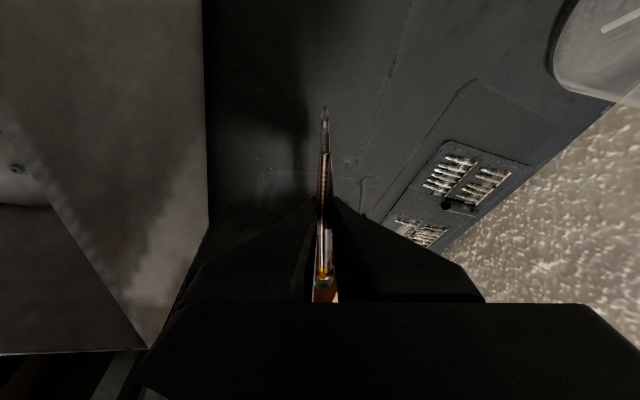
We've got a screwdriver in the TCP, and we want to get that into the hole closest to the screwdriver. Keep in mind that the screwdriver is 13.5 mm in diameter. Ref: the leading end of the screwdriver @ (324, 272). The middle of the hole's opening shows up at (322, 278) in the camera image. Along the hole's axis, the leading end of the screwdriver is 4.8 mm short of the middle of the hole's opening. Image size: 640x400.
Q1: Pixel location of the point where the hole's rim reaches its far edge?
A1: (322, 268)
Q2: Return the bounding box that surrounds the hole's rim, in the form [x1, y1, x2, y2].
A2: [312, 269, 332, 288]
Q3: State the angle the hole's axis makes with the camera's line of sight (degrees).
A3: 28
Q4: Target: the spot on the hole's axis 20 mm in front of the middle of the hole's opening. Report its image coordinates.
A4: (322, 262)
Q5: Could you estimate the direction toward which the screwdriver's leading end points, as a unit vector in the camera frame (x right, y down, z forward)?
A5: [0.01, 0.83, 0.55]
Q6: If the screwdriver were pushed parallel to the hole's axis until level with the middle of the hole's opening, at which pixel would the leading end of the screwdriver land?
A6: (324, 276)
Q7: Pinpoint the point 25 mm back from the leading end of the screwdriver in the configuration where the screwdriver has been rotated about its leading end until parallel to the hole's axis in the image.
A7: (324, 251)
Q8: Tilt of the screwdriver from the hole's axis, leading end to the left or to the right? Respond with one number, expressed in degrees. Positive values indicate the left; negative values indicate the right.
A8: 1
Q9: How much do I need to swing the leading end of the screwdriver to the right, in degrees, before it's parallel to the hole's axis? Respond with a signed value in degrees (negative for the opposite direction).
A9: 1
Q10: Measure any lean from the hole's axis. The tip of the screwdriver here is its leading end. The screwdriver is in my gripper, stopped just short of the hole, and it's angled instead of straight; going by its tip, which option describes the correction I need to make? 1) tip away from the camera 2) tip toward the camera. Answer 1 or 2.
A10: 1
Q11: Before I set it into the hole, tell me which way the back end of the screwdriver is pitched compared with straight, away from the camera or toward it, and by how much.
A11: Away from the camera by 6°
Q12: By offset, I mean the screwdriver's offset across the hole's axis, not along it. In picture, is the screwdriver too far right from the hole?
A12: Yes
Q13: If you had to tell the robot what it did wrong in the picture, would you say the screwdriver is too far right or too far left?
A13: I'd say it's too far right.
